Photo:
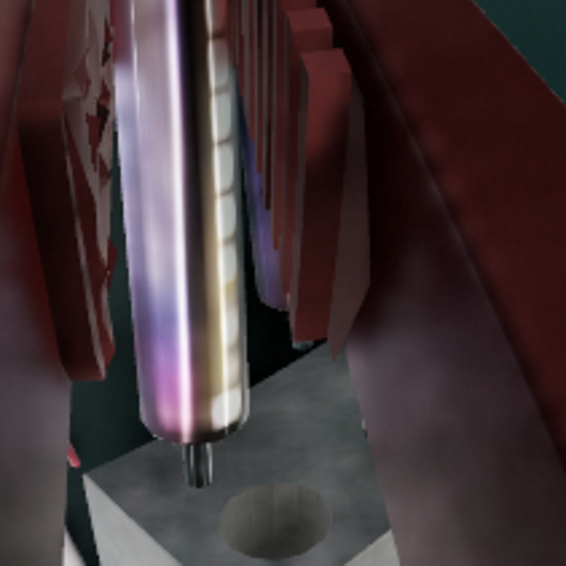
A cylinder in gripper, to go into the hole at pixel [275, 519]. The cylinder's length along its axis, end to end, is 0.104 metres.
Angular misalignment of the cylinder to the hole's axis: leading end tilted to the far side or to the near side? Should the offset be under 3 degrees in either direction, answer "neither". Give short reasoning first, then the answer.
If it were straight, the cylinder would be seen about 43° from end-on
It's seen about 47° from end-on
Its back end leans 47 - 43 = 4° to the far side, so its leading end points to the near side
Answer: near side
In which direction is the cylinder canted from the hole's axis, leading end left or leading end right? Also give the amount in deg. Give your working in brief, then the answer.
Leading end at (198,481)
50 mm back along its center line: (171,77)
If it were straight, that would be at (163,90)
The difference has a component of 7.9 px right
At about 11.12 px/mm, that's 7.9 / 11.12 = 0.7 mm
Its back end leans asin(0.7 / 50) = 1° that way, so its leading end points left
Answer: left, 1 degree
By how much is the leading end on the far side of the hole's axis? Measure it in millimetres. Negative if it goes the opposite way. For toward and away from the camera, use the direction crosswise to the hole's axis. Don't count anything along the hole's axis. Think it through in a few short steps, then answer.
Leading end at (198,481), hole at (275,519)
Gap along the axis ≈ 5.5 mm
Pushed straight in, it lands at (201,510)
Its miss has a component of 14.5 px to the far side
Scale that way ≈ 5.98 px/mm
Offset = 14.5 / 5.98 = 2.4 mm
Answer: 2.4
